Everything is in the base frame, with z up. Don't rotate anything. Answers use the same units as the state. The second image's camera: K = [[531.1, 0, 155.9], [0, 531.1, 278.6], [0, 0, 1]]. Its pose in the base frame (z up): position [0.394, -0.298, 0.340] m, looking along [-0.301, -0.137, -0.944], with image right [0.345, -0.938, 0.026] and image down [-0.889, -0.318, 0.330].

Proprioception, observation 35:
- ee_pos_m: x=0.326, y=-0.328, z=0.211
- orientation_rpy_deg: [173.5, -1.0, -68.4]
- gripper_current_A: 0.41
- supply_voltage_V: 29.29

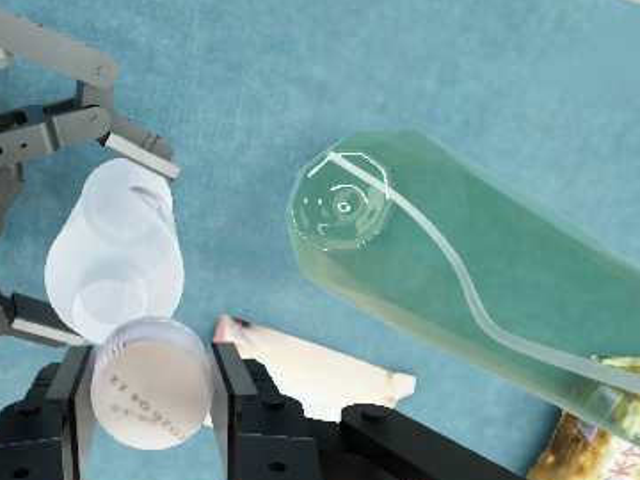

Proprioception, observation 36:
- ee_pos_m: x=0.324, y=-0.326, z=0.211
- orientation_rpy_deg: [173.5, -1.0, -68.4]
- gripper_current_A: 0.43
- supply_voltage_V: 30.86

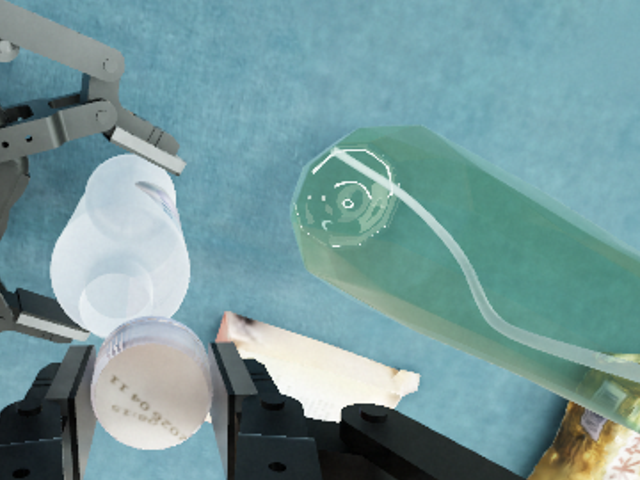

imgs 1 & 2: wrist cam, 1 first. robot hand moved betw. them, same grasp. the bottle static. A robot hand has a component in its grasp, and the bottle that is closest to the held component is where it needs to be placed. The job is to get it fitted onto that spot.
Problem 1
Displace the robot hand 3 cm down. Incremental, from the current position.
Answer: x=0.000, y=0.000, z=-0.030
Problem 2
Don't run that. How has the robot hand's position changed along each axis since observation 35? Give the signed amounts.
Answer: x=-0.002, y=0.002, z=0.000
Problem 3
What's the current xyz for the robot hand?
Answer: x=0.324, y=-0.326, z=0.211
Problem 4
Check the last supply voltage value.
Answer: 30.86 V
